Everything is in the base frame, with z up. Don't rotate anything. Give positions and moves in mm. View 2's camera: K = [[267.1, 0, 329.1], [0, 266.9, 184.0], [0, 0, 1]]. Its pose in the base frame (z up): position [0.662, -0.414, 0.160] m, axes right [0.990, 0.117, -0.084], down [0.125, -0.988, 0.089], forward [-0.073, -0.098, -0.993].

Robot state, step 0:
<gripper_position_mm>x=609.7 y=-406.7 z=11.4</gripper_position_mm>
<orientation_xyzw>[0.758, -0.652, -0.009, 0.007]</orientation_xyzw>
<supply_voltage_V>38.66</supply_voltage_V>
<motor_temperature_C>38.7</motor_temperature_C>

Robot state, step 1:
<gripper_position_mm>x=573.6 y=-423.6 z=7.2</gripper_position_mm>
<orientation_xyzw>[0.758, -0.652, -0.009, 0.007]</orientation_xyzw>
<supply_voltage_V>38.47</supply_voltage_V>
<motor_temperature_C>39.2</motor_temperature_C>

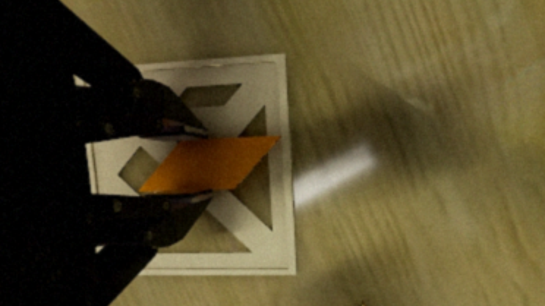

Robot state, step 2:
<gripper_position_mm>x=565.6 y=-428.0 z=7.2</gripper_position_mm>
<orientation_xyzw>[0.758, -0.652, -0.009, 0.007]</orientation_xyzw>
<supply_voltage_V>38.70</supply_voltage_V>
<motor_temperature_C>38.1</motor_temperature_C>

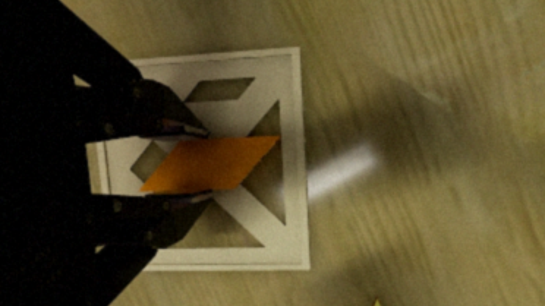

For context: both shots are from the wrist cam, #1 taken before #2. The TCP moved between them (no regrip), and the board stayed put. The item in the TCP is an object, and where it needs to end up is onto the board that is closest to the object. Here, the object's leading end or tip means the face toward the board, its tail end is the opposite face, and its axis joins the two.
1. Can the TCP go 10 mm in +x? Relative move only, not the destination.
x=10.0 y=0.0 z=0.0

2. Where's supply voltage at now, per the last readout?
38.70 V
